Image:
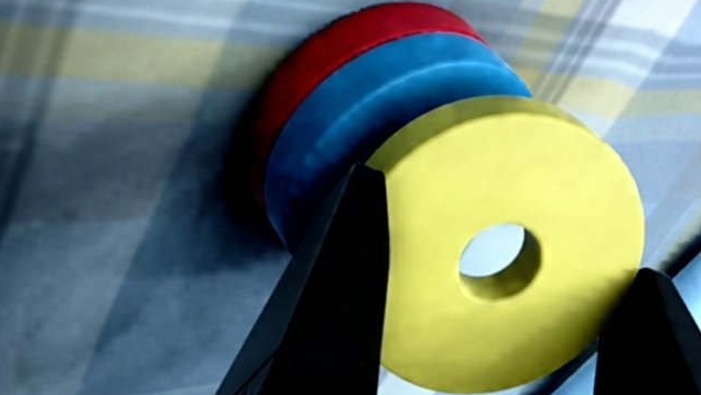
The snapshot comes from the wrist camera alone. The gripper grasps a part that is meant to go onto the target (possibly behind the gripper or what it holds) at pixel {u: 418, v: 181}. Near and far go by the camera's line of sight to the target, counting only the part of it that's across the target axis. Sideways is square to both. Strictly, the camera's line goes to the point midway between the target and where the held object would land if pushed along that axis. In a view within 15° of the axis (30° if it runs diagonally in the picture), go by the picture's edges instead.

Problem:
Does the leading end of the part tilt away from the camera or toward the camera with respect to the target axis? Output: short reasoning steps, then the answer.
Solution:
If it were straight, the part would be seen about 58° from end-on
It's seen about 33° from end-on
Its rear end leans 58 - 33 = 25° toward the camera, so its leading end points away from the camera
Answer: Away
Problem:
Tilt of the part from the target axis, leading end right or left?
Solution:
Right
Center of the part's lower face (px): (483, 238)
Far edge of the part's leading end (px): (553, 333)
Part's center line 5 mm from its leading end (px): (494, 254)
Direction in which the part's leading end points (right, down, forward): [-0.31, -0.41, 0.86]
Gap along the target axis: 14.8 mm
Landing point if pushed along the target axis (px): (432, 173)
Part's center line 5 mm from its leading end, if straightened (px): (502, 261)
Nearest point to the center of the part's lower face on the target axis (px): (469, 247)
